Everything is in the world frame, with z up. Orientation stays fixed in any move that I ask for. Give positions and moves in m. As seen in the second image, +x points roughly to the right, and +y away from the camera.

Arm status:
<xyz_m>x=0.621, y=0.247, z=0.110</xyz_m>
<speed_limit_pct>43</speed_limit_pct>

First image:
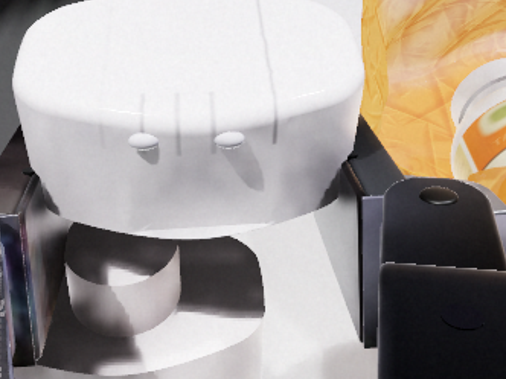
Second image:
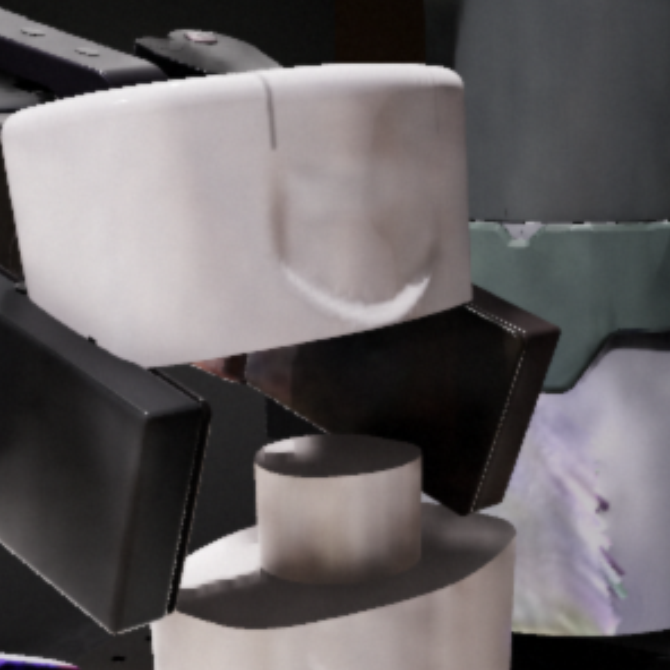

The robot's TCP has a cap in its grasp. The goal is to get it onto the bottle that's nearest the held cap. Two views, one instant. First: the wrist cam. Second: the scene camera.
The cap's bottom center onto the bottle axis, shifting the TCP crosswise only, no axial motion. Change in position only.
x=0.006, y=0.010, z=0.000
